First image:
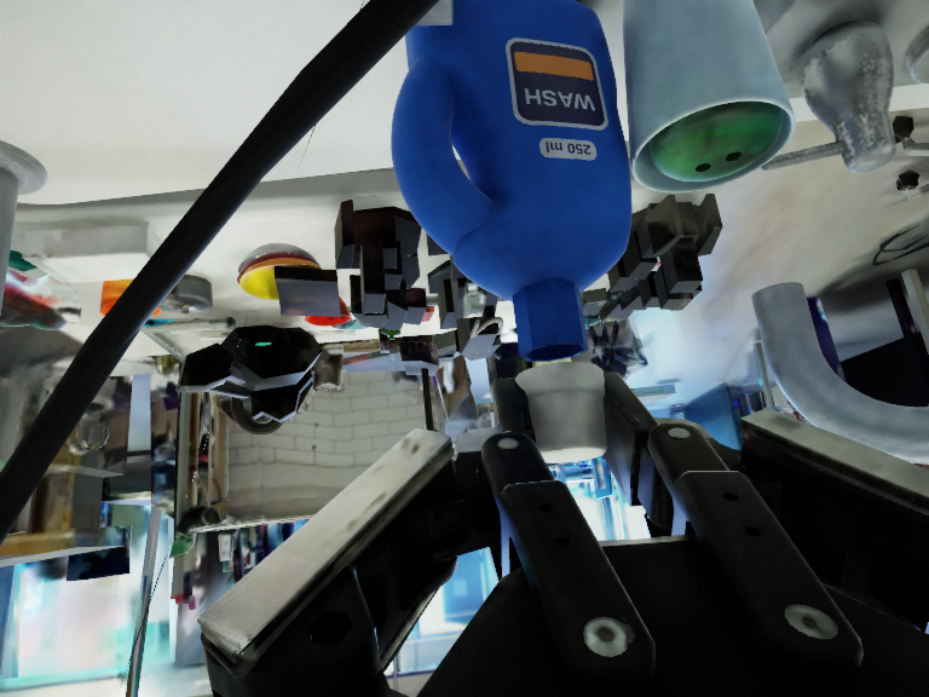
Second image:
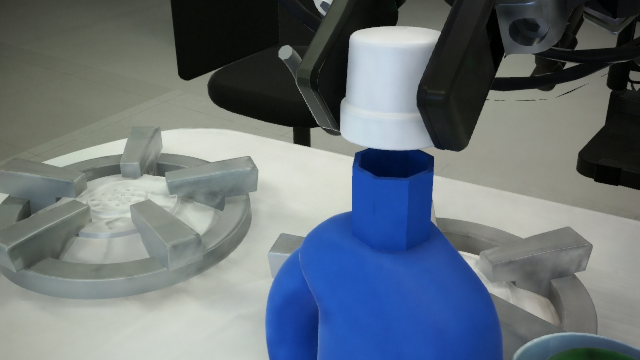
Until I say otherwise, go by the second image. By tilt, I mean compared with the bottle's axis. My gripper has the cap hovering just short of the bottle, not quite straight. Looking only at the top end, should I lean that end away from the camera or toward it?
Toward the camera.
